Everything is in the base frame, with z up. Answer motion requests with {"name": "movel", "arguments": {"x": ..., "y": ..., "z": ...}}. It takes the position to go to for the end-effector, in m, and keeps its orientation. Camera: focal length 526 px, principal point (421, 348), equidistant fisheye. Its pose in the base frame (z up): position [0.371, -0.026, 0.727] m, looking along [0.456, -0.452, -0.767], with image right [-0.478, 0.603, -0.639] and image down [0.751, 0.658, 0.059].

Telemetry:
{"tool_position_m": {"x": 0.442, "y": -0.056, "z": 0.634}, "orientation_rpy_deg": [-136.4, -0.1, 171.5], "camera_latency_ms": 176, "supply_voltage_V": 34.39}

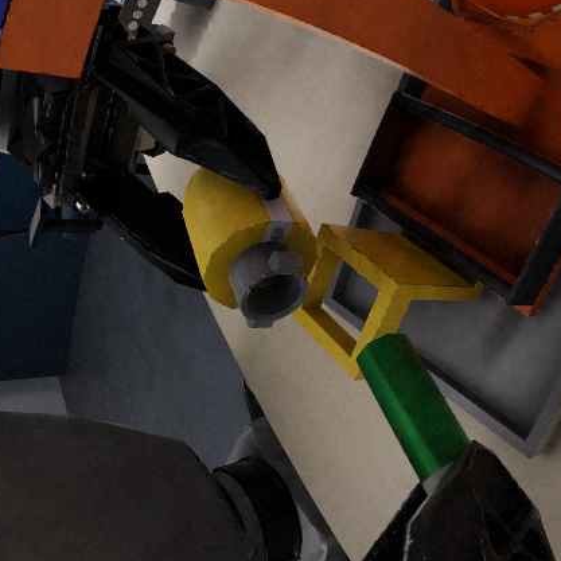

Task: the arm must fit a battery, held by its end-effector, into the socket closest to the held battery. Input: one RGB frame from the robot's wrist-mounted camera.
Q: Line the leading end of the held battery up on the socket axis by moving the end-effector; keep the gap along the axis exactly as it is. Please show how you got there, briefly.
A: Now at {"x": 0.442, "y": -0.056, "z": 0.634}
Move by {"x": 0.010, "y": -0.003, "z": 0.016}
x: 0.442 + 0.010 = 0.452
y: -0.056 - 0.003 = -0.059
z: 0.634 + 0.016 = 0.650
Answer: {"name": "movel", "arguments": {"x": 0.452, "y": -0.059, "z": 0.650}}
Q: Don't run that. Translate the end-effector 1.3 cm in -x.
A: {"name": "movel", "arguments": {"x": 0.429, "y": -0.056, "z": 0.634}}
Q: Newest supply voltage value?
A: 34.39 V
